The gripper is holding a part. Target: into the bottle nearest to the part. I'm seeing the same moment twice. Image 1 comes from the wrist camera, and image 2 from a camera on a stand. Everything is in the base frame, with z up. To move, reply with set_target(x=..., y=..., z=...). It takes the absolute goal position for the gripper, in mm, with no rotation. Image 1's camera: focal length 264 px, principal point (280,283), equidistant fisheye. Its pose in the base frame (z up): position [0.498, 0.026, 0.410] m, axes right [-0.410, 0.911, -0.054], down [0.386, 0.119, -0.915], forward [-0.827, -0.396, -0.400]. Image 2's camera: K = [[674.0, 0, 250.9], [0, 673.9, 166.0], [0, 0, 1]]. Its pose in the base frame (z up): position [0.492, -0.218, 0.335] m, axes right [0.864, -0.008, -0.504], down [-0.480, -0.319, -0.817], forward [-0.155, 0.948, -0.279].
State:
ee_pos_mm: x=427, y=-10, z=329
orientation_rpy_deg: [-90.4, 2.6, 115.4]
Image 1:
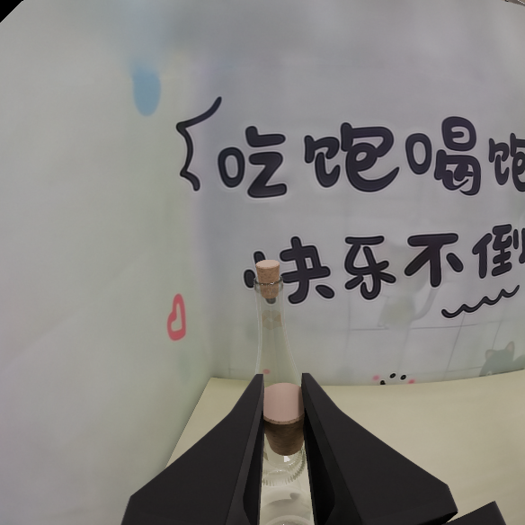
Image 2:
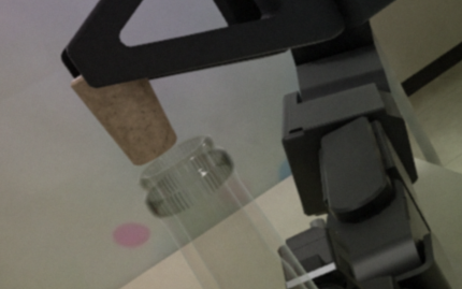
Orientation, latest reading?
[-90.4, 2.6, 115.4]
